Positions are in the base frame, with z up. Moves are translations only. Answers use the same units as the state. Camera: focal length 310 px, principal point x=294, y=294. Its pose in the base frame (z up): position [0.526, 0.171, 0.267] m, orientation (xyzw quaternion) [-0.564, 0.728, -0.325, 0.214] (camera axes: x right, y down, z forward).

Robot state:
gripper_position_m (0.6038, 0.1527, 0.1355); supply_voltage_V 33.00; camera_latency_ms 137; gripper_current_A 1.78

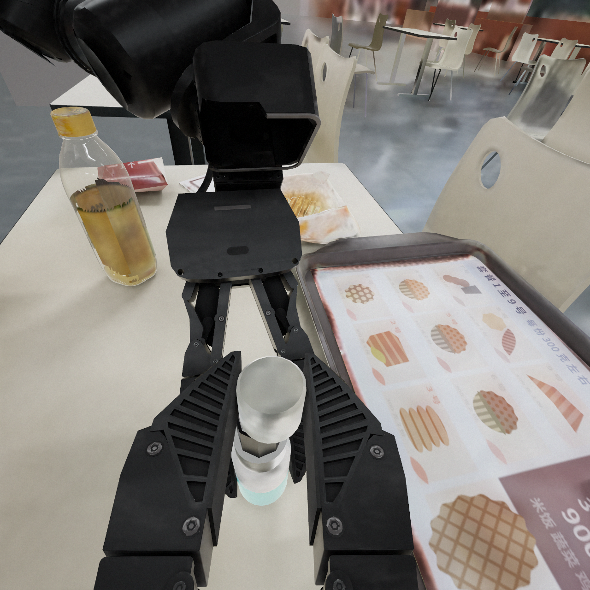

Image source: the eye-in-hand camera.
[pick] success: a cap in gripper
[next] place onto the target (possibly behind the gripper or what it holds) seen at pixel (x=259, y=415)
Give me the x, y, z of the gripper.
(0.6038, 0.1527, 0.1355)

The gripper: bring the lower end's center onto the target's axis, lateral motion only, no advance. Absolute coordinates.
(0.6068, 0.1579, 0.1355)

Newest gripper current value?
1.78 A
